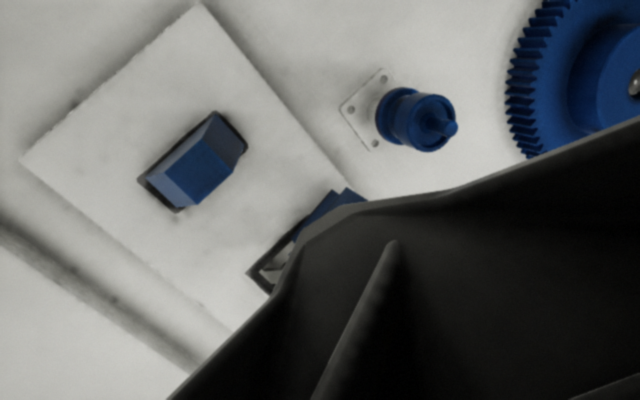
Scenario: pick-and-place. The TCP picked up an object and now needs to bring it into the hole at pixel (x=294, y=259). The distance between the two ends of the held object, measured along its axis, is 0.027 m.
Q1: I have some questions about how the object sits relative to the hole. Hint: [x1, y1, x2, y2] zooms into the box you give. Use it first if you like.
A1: [220, 110, 410, 300]
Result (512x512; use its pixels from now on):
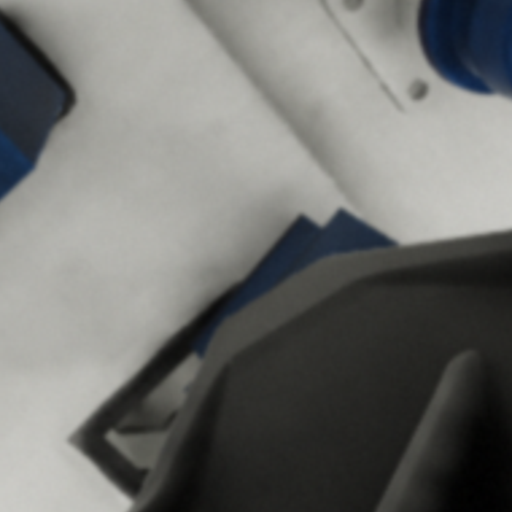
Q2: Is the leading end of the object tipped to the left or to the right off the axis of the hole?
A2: right
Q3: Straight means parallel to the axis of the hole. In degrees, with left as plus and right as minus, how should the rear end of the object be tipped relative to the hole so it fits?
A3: -5.2°
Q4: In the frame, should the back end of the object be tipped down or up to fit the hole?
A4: down
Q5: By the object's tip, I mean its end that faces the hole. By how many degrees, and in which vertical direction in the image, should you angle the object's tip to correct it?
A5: 4.4° up
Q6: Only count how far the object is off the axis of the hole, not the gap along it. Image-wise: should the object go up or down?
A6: Down
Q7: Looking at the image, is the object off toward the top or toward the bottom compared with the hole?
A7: It's off toward the top of the image.
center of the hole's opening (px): (200, 402)
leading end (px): (274, 302)
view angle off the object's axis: 23.1 deg
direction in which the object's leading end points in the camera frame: [-0.27, -0.23, 0.93]
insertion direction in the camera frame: [-0.36, -0.30, 0.88]
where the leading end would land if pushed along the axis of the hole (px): (264, 293)
